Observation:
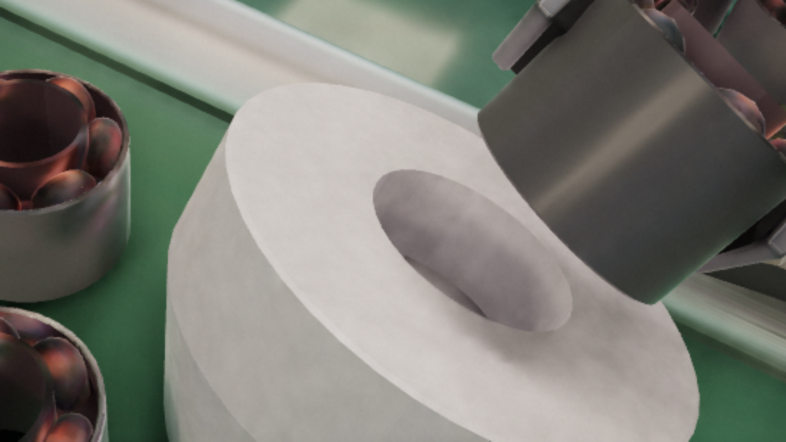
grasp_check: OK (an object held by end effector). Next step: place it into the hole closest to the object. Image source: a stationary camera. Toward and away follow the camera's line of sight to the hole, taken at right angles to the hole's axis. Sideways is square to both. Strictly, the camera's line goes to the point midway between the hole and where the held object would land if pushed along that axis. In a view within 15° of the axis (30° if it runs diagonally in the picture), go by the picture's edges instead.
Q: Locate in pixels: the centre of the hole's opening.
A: (474, 245)
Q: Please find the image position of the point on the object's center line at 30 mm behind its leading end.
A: (699, 87)
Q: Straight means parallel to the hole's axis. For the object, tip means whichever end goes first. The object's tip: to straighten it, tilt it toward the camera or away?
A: Away, by 9°.
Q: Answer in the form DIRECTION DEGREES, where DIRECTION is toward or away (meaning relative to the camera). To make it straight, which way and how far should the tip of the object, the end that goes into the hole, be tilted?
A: away 9
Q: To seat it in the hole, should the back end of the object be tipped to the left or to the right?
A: left
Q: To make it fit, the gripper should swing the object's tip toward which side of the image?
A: Right
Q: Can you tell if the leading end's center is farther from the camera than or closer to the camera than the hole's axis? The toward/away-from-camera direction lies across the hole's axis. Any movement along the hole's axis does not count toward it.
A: Closer
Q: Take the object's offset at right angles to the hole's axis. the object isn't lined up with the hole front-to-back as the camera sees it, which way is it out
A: forward, toward the camera
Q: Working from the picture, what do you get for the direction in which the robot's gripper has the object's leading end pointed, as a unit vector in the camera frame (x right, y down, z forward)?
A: [-0.68, 0.66, 0.32]
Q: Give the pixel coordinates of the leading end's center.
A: (566, 205)
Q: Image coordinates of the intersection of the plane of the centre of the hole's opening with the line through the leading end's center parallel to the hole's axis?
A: (497, 294)
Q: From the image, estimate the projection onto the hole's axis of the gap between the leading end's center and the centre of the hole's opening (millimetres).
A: 22 mm
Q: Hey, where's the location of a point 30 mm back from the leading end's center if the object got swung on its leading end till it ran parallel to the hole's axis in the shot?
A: (671, 68)
